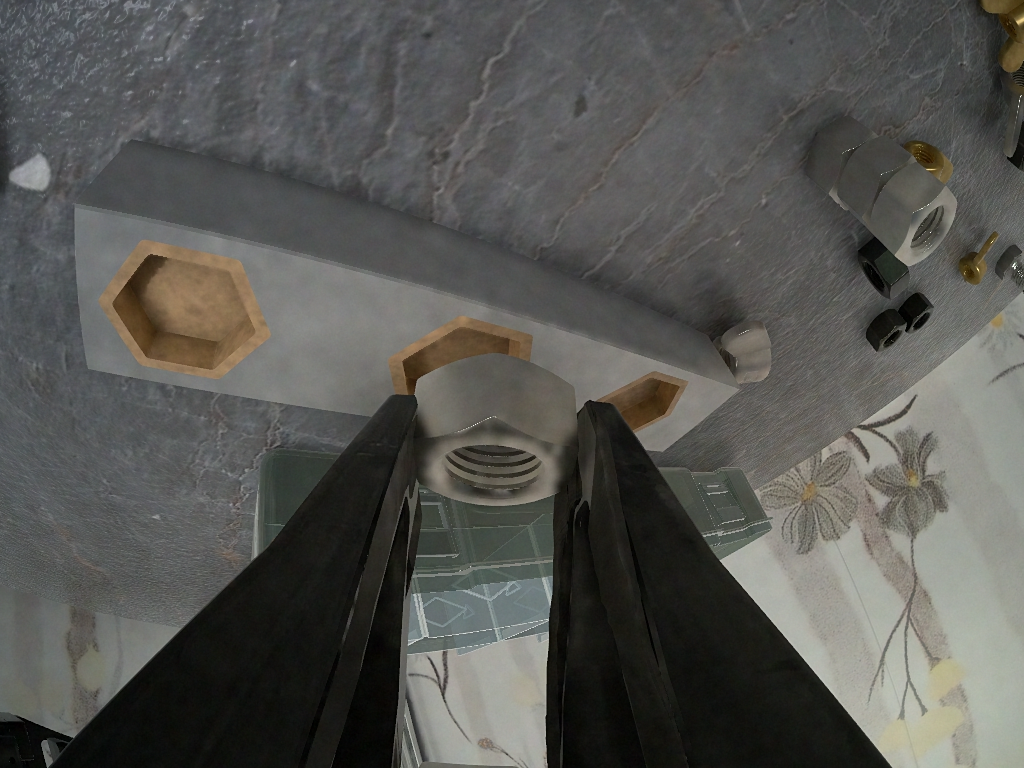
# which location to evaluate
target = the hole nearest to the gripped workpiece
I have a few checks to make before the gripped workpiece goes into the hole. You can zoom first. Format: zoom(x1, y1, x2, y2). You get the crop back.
zoom(220, 100, 690, 570)
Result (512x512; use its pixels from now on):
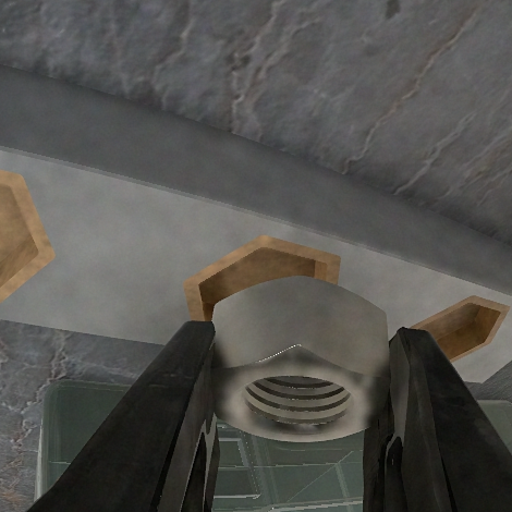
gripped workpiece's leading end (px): [299, 329]
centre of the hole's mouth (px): [264, 298]
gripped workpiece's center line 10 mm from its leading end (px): [296, 389]
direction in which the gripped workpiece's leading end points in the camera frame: [0.02, -0.79, 0.62]
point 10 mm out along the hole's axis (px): [274, 338]
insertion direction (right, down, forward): [-0.25, -0.77, 0.58]

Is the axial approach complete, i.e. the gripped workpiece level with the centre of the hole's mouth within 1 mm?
no
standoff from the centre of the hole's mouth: 21 mm
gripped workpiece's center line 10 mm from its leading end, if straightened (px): [316, 388]
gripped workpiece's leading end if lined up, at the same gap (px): [287, 390]
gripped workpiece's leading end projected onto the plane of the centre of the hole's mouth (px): [271, 231]

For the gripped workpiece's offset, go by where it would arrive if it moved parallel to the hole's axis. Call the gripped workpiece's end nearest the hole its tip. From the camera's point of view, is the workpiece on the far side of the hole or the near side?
The near side

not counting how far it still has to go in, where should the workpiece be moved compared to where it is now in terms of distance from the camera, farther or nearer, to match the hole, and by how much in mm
farther, 17 mm

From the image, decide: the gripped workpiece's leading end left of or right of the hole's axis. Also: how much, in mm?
4 mm right

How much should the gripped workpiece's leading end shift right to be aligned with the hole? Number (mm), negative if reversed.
-4

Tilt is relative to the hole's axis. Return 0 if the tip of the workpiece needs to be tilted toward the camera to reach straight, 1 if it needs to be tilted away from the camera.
0

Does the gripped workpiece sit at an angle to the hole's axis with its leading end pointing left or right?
right

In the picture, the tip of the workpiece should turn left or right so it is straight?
left
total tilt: 16 degrees
